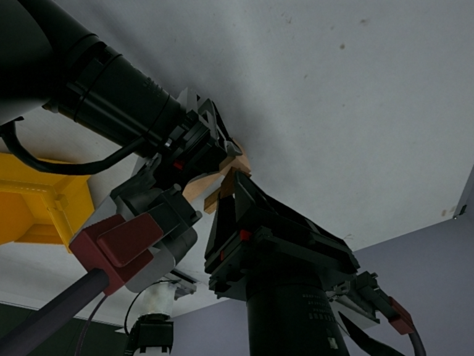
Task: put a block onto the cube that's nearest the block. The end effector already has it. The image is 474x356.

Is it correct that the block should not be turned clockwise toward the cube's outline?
No
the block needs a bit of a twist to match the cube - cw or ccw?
cw
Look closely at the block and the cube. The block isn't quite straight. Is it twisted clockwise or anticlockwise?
anticlockwise
